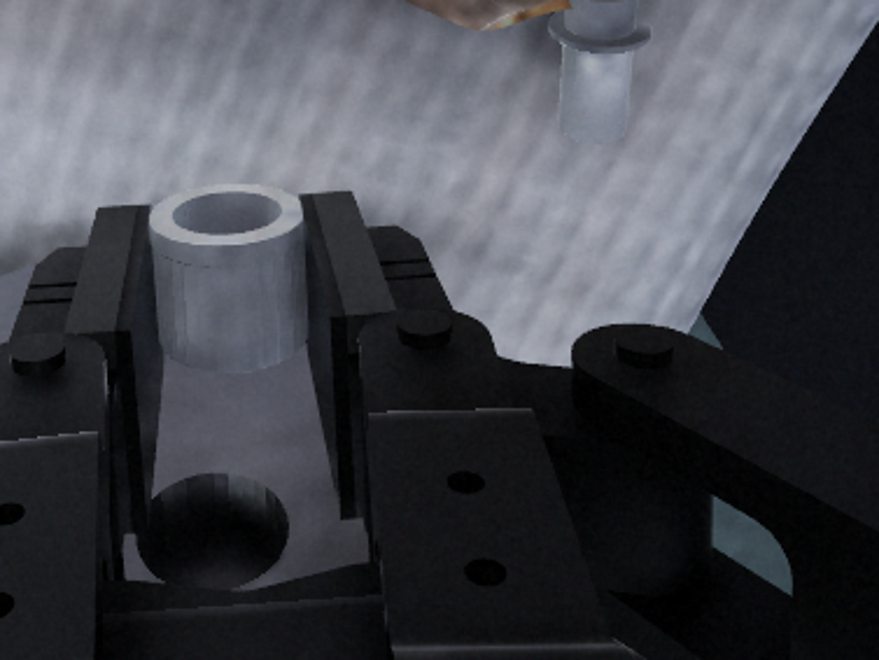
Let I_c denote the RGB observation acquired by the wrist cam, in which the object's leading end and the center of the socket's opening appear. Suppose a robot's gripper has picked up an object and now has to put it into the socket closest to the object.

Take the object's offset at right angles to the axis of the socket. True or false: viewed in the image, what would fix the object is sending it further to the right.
False

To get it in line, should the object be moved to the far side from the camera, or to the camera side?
To the camera side, 3.3 mm.

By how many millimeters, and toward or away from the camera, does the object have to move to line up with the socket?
3.3 mm toward the camera.

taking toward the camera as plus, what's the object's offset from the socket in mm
-3.3 mm

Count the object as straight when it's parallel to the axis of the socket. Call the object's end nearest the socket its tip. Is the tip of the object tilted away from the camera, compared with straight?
No

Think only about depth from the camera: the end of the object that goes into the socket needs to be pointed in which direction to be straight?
Away from the camera

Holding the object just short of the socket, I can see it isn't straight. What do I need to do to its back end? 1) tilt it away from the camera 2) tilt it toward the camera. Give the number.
2
